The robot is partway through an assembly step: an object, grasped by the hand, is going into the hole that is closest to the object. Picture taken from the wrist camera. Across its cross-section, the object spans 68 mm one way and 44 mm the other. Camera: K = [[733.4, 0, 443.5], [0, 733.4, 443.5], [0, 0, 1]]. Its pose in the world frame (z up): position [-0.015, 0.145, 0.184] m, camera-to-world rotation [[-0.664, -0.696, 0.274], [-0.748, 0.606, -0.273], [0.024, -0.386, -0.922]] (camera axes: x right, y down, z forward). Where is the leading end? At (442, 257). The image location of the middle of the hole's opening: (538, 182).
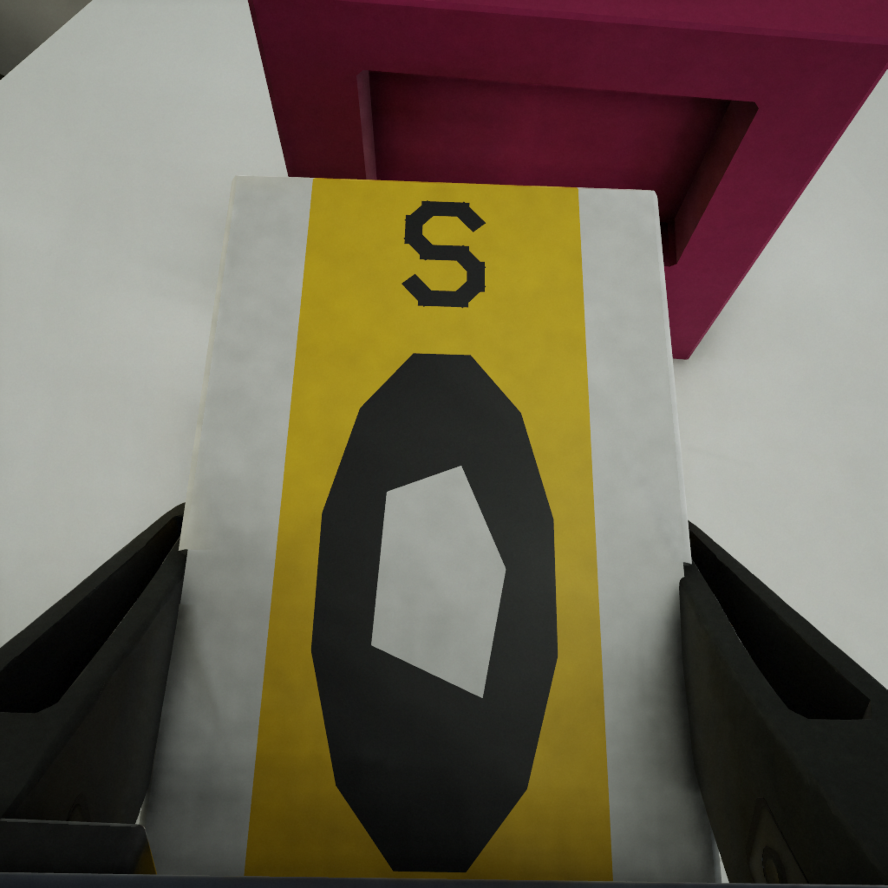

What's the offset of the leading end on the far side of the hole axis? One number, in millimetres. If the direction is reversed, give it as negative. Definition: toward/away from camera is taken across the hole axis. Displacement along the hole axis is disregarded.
-5.6
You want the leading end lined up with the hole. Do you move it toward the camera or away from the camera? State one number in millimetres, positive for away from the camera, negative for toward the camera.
+5.6
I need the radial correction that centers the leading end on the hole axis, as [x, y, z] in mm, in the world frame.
[-13.0, -12.5, -4.9]
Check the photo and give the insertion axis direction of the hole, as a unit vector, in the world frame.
[0.69, -0.72, 0.00]
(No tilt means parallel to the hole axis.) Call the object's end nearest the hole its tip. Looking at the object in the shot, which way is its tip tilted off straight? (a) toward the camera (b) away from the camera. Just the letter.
a
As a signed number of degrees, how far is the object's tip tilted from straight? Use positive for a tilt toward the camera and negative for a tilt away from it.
+3.1°
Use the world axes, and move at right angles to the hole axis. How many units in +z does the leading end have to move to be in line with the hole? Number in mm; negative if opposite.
-4.9
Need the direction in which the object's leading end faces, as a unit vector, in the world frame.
[0.73, -0.68, 0.05]
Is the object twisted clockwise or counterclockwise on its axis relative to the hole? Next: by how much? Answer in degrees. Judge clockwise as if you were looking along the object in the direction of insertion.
0.1° clockwise
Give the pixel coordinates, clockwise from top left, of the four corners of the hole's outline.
(355, 69), (761, 102), (675, 267), (372, 242)
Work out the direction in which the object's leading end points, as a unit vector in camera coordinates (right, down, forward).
[0.02, -0.94, 0.34]
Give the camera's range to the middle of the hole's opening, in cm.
16.1 cm
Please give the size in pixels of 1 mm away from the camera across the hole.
3.5
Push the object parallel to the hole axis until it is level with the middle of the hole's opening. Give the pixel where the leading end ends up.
(451, 158)
